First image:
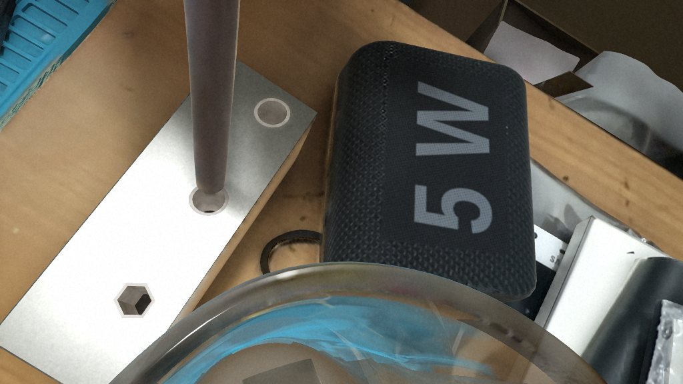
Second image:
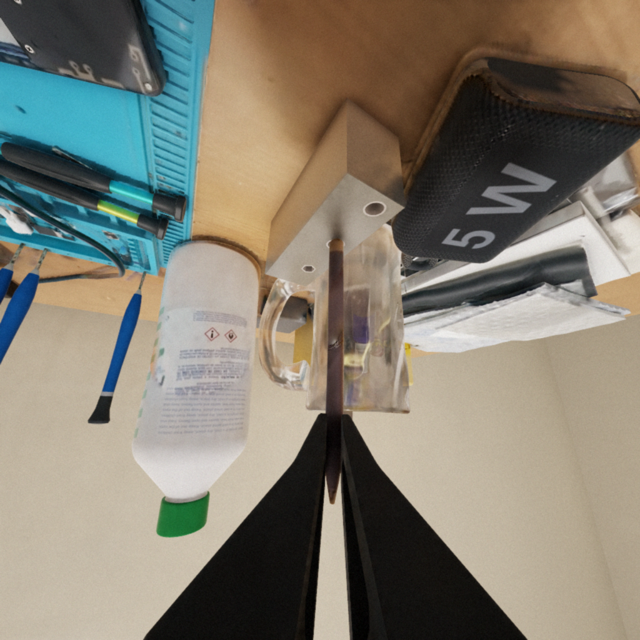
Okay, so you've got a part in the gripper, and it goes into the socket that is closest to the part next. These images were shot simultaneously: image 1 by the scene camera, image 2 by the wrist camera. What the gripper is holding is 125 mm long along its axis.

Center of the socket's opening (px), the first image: (208, 198)
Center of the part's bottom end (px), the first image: (210, 183)
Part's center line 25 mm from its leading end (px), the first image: (210, 149)
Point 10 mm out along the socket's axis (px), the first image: (208, 189)
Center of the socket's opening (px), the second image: (335, 244)
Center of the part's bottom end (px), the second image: (336, 241)
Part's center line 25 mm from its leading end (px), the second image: (336, 279)
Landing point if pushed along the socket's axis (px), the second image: (336, 239)
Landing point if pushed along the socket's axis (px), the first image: (210, 184)

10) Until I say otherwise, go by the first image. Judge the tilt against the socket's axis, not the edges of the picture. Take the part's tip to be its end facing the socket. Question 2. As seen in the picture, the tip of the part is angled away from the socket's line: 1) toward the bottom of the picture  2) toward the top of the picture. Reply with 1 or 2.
1

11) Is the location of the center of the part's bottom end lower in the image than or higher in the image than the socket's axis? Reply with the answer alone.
Higher

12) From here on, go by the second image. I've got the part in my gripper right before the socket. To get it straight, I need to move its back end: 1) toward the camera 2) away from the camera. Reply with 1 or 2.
2

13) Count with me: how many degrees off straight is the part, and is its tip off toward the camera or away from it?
3 degrees, away from the camera.
